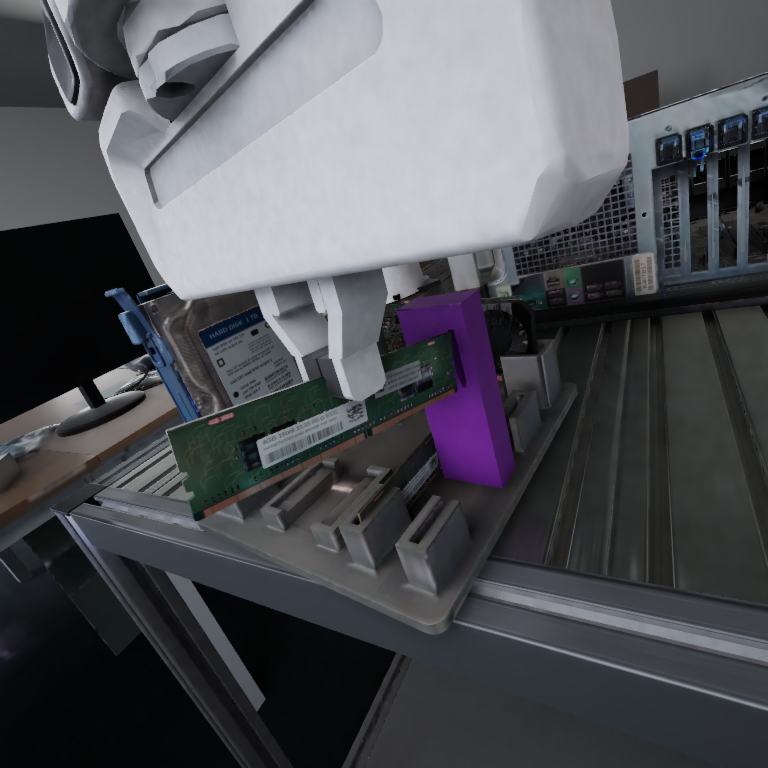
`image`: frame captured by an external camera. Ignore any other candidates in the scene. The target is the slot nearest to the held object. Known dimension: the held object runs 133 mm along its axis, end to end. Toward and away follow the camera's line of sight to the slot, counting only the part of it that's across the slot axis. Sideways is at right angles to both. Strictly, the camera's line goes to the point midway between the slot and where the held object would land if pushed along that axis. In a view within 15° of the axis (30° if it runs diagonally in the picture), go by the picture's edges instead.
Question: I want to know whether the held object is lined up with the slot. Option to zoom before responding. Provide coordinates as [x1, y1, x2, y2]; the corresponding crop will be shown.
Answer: [270, 280, 550, 560]
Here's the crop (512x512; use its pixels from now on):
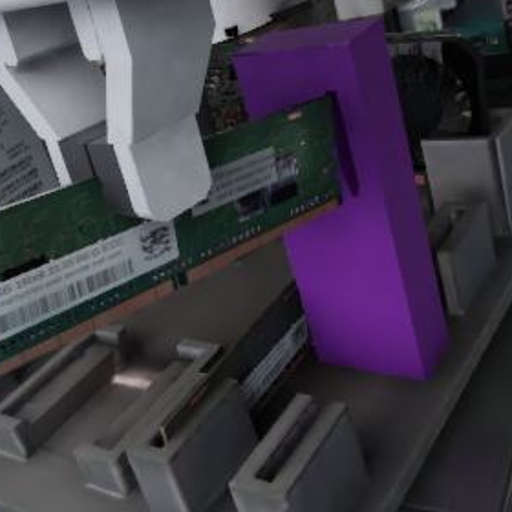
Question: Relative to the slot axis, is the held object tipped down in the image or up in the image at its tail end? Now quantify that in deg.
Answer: 13° up
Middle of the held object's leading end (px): (334, 150)
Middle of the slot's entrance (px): (342, 145)
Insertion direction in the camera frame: [0.57, -0.47, 0.68]
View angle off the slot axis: 38°
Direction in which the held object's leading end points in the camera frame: [0.72, -0.29, 0.63]
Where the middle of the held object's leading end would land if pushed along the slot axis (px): (341, 144)
